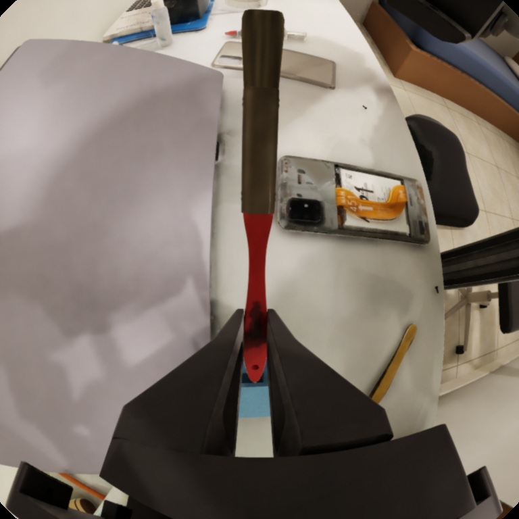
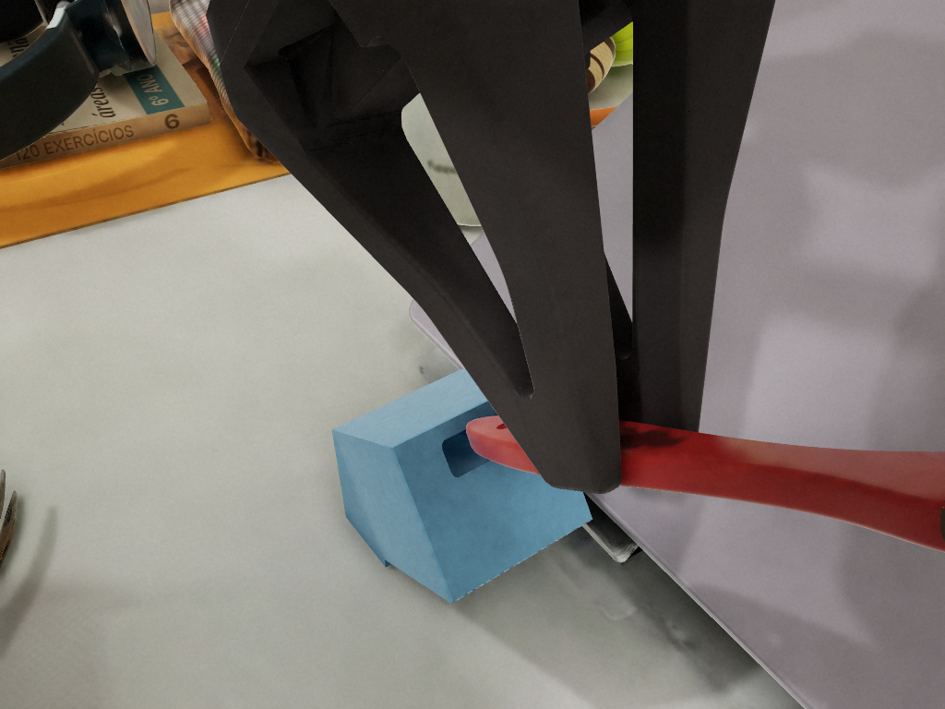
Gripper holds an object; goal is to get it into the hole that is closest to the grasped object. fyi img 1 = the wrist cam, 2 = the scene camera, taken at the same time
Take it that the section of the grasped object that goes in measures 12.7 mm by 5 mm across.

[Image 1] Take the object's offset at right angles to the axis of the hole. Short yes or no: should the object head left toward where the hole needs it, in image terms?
Yes
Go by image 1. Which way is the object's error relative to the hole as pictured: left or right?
Right
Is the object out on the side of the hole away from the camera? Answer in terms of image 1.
No
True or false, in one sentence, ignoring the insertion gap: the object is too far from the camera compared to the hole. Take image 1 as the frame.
False, it is not too far from the camera.
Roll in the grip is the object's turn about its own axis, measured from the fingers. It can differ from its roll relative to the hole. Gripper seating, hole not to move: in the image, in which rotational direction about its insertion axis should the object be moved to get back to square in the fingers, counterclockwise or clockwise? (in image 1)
Clockwise
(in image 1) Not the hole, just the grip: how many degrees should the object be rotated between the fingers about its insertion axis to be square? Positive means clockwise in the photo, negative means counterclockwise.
3.4°
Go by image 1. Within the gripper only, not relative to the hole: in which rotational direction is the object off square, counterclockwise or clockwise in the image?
Counterclockwise
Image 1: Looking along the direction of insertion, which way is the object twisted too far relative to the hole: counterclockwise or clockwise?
clockwise
